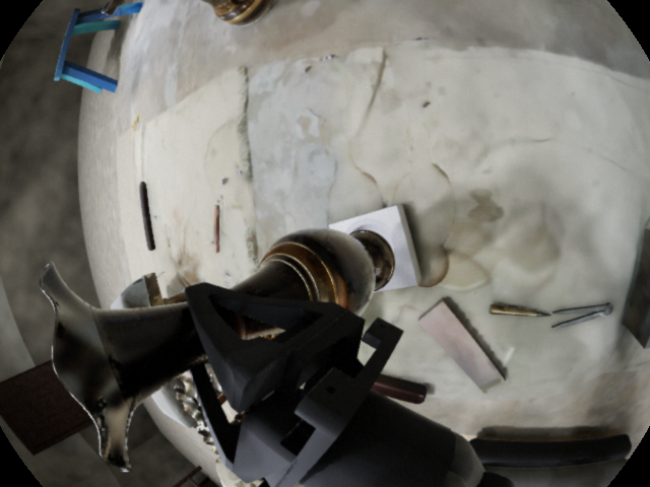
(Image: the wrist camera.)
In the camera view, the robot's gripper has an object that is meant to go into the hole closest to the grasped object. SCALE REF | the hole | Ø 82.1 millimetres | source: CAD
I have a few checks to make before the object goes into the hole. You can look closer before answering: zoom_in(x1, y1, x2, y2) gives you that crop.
zoom_in(70, 87, 470, 487)
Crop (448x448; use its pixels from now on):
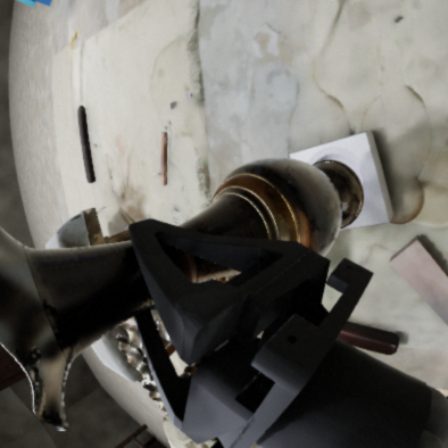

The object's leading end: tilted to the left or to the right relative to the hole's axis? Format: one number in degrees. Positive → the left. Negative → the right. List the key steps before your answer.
Leading end at (330, 194)
50 mm back along its center line: (310, 203)
If it were straight, that would be at (313, 209)
The difference has a component of 3.7 px to the left
At about 0.96 px/mm, that's 3.7 / 0.96 = 3.9 mm
Its back end leans asin(3.9 / 50) = 4° that way, so its leading end points to the right
So: -4

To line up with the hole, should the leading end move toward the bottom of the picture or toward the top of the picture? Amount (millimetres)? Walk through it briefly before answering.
Leading end at (330, 194), hole at (335, 181)
Gap along the axis ≈ 96.7 mm
Pushed straight in, it lands at (353, 175)
Its miss has a component of 7.9 px toward the top of the picture
Scale that way ≈ 0.67 px/mm
Offset = 7.9 / 0.67 = 11.8 mm
So: Down, 11.8 mm

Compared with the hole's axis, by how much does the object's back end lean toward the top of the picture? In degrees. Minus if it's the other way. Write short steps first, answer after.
Leading end at (330, 194)
50 mm back along its center line: (310, 203)
If it were straight, that would be at (313, 209)
The difference has a component of 4.3 px toward the top of the picture
At about 0.97 px/mm, that's 4.3 / 0.97 = 4.4 mm
Its back end leans asin(4.4 / 50) = 5° that way, so its leading end points toward the bottom of the picture
So: 5

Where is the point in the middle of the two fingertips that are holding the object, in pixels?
(137, 259)

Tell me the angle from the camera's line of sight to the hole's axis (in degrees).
24 deg

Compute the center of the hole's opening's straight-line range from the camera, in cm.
42.2 cm

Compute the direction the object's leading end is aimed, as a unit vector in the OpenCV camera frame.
[0.54, -0.12, 0.83]
